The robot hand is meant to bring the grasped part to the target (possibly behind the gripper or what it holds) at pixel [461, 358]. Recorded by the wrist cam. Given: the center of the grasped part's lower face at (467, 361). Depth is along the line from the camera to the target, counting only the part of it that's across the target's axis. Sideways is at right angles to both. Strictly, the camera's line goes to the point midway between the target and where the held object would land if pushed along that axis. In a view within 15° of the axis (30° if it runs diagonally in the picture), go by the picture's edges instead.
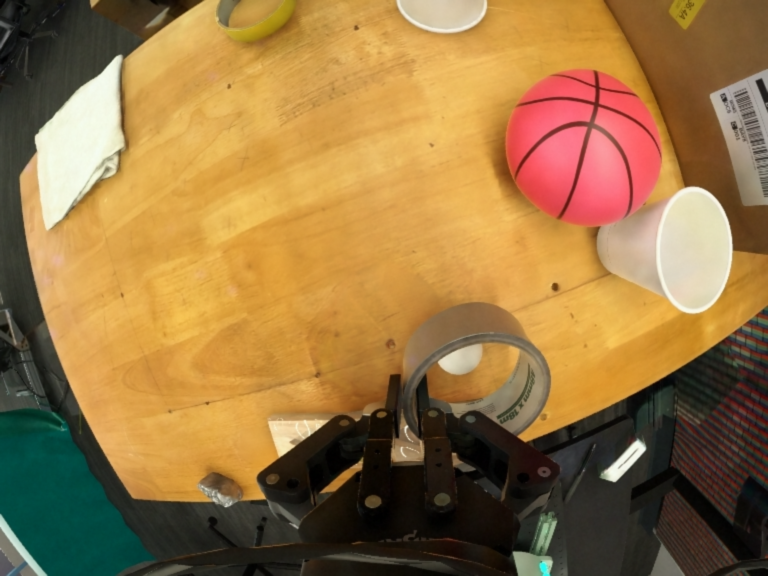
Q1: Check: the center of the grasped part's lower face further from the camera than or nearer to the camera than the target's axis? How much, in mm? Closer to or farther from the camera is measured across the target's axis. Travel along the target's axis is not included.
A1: 5.5 mm nearer

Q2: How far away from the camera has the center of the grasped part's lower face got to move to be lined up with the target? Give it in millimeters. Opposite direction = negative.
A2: 5.5

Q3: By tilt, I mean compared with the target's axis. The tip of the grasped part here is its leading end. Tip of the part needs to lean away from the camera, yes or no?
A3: Yes
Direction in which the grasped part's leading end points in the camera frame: [0.04, -0.32, 0.95]
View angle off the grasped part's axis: 33°
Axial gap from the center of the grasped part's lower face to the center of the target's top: 21.5 mm
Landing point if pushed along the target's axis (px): (463, 351)
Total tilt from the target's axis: 10°
